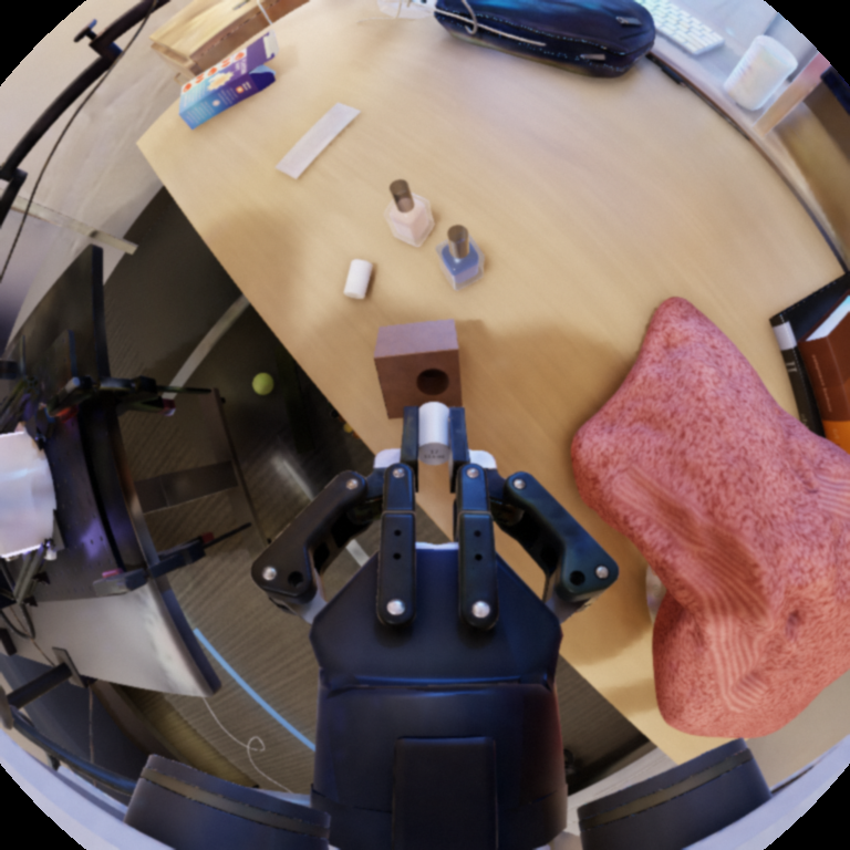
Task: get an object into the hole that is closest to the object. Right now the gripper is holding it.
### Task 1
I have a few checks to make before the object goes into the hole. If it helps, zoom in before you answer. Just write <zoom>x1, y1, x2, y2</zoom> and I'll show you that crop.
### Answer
<zoom>330, 330, 480, 480</zoom>
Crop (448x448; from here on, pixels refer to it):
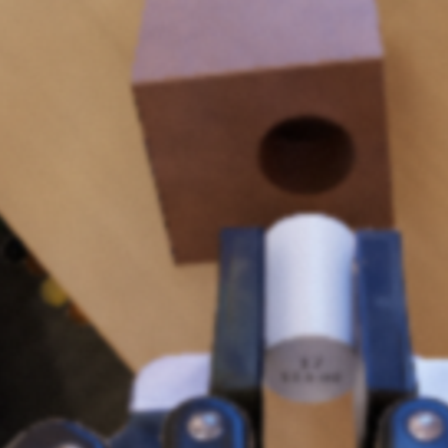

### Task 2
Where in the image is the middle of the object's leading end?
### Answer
(309, 251)

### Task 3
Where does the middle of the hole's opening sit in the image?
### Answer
(306, 156)

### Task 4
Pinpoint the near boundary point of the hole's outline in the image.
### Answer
(305, 115)

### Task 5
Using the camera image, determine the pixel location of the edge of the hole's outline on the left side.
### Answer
(257, 158)

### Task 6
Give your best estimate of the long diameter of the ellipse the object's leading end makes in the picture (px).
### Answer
99 px

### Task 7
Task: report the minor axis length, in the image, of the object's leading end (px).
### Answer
72 px

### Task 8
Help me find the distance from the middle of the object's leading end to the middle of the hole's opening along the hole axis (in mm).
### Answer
19.3 mm

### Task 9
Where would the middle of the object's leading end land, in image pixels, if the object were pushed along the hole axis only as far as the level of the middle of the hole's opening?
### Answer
(306, 182)

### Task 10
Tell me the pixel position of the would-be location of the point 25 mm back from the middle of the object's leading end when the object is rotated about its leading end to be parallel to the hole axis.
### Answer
(313, 358)

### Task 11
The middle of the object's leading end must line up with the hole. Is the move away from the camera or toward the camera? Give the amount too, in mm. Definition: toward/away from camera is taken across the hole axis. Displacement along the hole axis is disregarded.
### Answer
toward, 6.0 mm

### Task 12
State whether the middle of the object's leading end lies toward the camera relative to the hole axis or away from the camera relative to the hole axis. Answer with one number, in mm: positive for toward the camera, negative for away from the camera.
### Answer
-6.0

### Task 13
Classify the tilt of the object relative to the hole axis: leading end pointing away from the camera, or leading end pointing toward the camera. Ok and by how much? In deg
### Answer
toward, 1°
